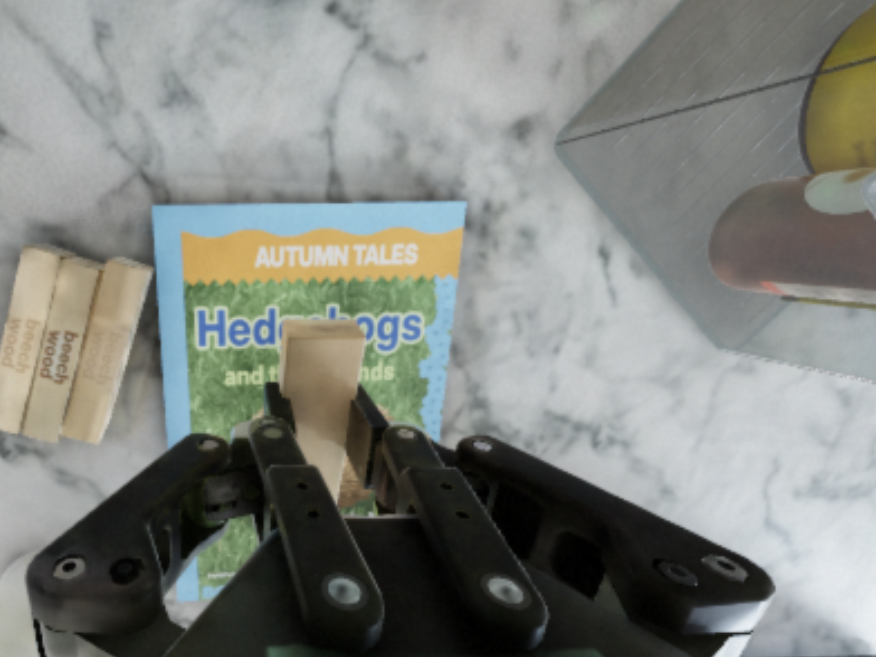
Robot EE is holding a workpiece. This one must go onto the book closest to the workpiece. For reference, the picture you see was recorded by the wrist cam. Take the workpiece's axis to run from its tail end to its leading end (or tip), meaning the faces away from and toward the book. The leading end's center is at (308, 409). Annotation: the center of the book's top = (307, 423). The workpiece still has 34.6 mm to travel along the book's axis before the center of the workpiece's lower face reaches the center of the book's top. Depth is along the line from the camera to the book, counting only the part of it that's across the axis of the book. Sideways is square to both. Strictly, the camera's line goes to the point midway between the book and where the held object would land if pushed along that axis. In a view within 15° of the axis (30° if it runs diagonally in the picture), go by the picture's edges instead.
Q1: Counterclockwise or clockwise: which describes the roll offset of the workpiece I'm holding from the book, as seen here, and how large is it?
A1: Clockwise, 2.0°.

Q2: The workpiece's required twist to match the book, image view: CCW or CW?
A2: CCW

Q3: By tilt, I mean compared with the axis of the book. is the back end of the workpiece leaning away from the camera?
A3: yes

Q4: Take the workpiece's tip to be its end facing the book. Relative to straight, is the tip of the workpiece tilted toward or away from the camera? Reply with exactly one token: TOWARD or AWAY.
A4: TOWARD

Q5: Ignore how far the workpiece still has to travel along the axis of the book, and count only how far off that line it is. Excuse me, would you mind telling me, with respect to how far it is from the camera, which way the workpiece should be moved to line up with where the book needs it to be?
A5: Farther from the camera

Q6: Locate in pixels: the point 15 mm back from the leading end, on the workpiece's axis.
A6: (314, 433)

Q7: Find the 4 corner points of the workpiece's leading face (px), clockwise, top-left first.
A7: (282, 316), (355, 318), (328, 484), (269, 483)

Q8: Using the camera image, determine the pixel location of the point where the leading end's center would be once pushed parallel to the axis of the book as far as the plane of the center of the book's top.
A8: (290, 381)
